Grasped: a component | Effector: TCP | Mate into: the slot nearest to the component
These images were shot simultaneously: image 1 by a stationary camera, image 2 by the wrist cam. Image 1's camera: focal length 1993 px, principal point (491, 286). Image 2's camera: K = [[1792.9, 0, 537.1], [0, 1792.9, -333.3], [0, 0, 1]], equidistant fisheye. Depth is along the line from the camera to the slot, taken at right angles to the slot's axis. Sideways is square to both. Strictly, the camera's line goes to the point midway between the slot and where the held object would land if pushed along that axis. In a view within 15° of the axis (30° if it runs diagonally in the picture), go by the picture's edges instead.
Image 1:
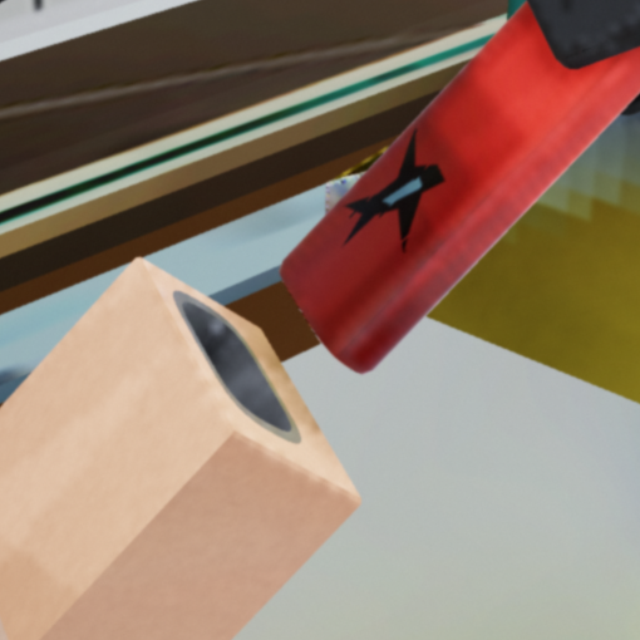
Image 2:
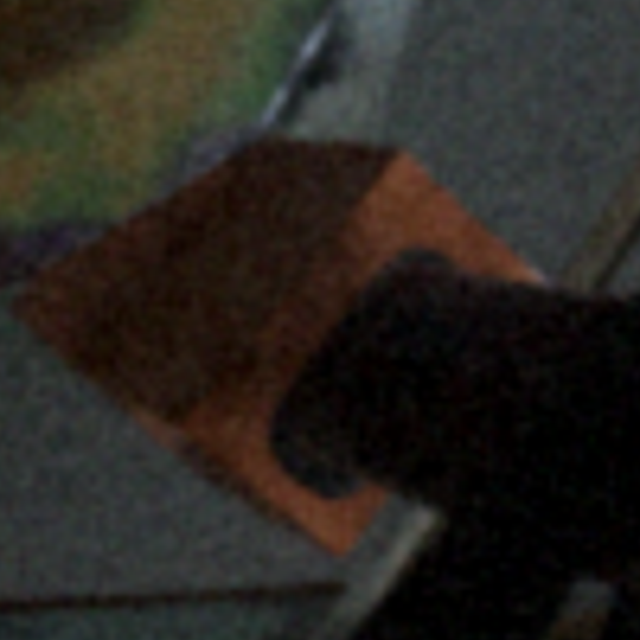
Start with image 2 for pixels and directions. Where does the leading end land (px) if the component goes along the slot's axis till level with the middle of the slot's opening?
(323, 346)

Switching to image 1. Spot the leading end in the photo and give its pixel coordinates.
(318, 324)

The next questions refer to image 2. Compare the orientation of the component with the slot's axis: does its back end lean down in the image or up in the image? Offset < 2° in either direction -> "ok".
ok

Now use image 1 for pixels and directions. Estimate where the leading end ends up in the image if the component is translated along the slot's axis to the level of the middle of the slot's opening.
(267, 378)

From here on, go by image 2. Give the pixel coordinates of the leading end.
(364, 359)

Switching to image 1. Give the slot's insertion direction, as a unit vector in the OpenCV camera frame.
[-0.68, 0.72, 0.16]

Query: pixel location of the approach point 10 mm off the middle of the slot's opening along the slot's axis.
(285, 312)

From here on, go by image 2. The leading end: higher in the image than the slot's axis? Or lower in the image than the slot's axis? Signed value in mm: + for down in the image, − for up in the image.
-0.9

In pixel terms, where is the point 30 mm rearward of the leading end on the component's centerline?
(507, 402)

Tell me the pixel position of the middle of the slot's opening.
(379, 373)

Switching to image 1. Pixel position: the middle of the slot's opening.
(236, 365)

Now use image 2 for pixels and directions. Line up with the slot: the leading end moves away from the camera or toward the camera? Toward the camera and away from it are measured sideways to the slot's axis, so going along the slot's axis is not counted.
Away

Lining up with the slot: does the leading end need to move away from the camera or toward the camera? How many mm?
Away, 7.4 mm

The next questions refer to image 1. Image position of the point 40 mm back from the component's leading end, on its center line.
(517, 113)

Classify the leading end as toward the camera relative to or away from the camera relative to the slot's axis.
Away

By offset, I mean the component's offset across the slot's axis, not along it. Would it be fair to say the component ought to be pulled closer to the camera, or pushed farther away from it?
pulled
